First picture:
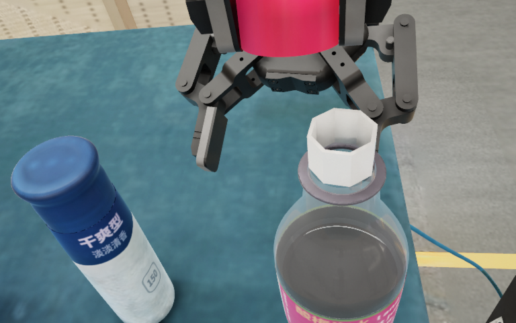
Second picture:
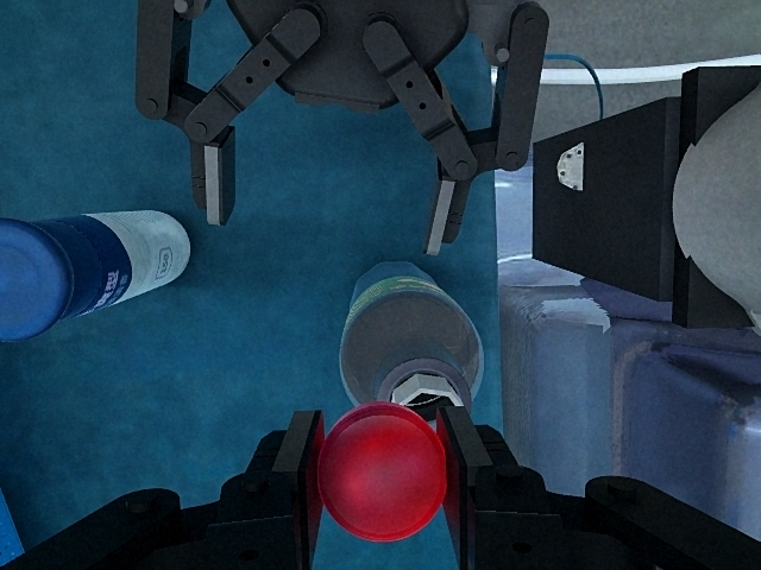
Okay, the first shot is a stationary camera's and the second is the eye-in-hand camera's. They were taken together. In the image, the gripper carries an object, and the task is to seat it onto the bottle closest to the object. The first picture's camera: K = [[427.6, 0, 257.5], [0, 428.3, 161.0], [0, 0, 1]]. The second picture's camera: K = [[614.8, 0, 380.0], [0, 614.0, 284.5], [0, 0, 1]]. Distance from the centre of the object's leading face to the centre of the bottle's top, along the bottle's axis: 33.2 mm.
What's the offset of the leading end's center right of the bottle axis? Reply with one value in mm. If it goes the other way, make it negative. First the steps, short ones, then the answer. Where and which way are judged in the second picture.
Leading end at (381,460), bottle at (429,425)
Gap along the axis ≈ 33.2 mm
Pushed straight on, it lands at (378,415)
Its miss has a component of 49.1 px left
Scale that way ≈ 3.25 px/mm
Offset = 49.1 / 3.25 = 15.1 mm
=> -15.1
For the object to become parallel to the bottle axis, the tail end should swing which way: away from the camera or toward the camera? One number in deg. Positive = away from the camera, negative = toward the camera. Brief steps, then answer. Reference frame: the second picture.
If it were straight, the object would be seen about 24° from end-on
It's seen about 8° from end-on
Its tail end leans 24 - 8 = 16° toward the camera, so its leading end points away from the camera
=> +16
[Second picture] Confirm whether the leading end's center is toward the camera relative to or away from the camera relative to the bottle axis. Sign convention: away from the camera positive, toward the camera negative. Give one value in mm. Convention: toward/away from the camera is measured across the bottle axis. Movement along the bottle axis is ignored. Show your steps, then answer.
The second picture: leading end at (381,460), bottle at (429,425)
The first picture: leading end at (290,41), bottle at (342,130)
Let g be the gap along the axis, d the offset away from the second picture's camera, and s the offset to the right in the second picture
s ≈ -15.1 mm
In the second picture it looks 5.1 mm out along the axis: 0.37 g + 0.93 d + 0.1 s = 5.1
In the first picture it looks 26.5 mm out along the axis: 0.73 g - 0.67 d + 0.13 s = 26.5
Solving: g = 33.3 mm, d = -6.2 mm
=> -6.2
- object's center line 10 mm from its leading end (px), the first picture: (288,6)
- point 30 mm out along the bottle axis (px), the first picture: (344,55)
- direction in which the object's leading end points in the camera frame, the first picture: [0.09, 0.85, 0.51]
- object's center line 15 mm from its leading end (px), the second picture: (382,470)
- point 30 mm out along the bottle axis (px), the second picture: (442,467)
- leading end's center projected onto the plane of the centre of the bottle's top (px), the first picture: (296,124)
